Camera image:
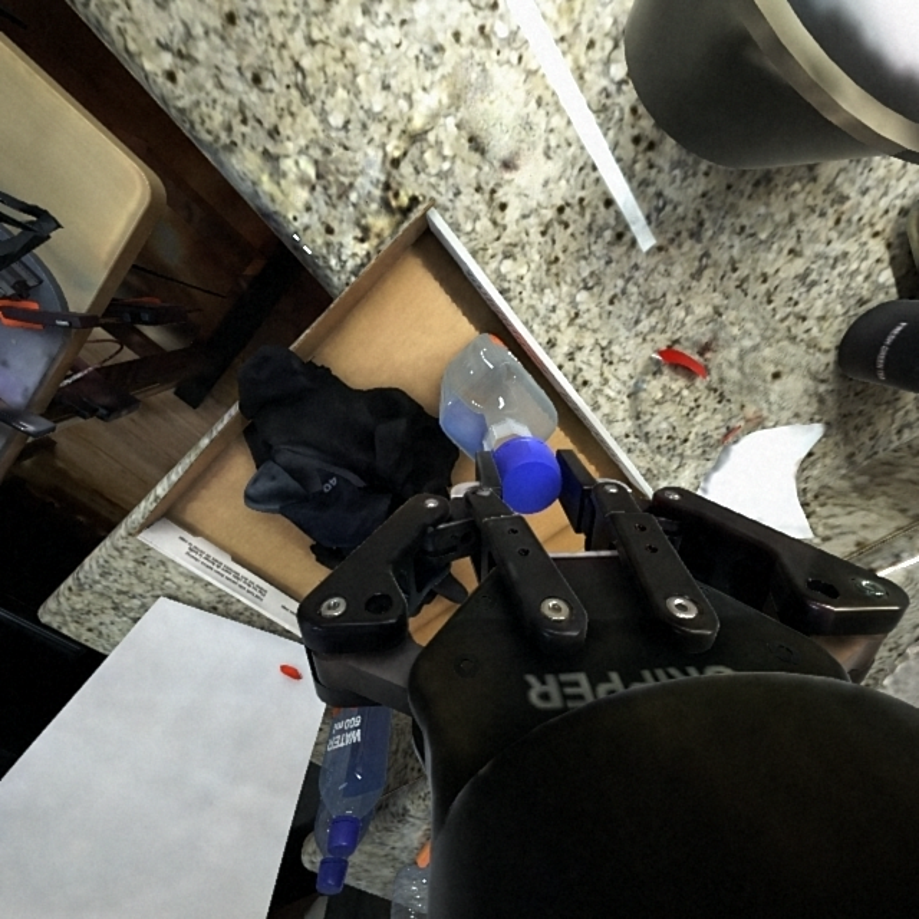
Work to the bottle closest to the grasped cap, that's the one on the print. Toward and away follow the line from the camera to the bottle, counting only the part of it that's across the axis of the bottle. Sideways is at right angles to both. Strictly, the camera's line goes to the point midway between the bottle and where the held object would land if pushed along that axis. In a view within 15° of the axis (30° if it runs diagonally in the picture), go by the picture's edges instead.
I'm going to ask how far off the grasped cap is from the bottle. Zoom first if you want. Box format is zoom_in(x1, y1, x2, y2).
zoom_in(450, 400, 600, 550)
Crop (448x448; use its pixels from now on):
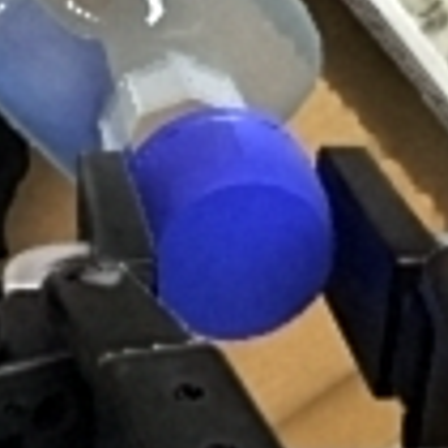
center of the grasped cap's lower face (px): (213, 198)
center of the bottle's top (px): (186, 162)
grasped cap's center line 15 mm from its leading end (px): (233, 242)
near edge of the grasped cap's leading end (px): (180, 111)
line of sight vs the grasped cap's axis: 27°
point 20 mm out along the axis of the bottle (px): (207, 217)
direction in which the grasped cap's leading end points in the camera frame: [-0.04, -0.40, 0.91]
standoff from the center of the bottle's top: 10.6 mm
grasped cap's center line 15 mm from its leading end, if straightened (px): (232, 244)
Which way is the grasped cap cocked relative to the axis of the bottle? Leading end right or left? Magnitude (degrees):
1° left
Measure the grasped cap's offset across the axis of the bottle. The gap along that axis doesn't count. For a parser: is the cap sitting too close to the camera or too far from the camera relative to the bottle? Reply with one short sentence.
It is too far from the camera.
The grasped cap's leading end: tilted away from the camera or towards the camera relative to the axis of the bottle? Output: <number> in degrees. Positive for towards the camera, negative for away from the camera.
-1
